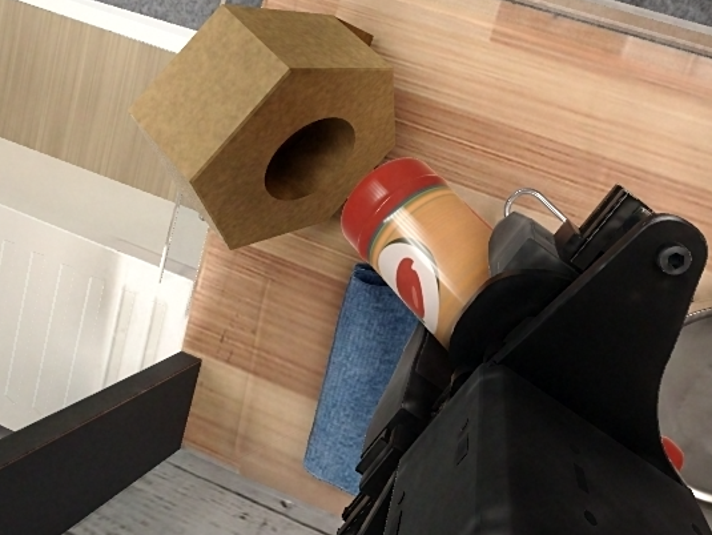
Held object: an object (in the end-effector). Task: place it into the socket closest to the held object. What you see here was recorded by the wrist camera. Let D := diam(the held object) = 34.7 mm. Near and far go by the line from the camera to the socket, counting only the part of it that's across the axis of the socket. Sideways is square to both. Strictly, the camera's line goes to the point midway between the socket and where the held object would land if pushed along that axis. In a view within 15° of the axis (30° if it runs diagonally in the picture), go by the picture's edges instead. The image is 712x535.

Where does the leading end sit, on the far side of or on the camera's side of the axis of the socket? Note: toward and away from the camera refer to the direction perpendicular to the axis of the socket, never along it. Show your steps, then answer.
Leading end at (382, 195), socket at (312, 160)
Gap along the axis ≈ 32.7 mm
Pushed straight in, it lands at (318, 133)
Its miss has a component of 16.3 px towards the camera
Scale that way ≈ 1.72 px/mm
Offset = 16.3 / 1.72 = 9.5 mm
Answer: Camera's side
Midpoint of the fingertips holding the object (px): (489, 296)
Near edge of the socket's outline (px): (288, 137)
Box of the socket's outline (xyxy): [264, 117, 354, 200]
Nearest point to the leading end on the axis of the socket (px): (373, 221)
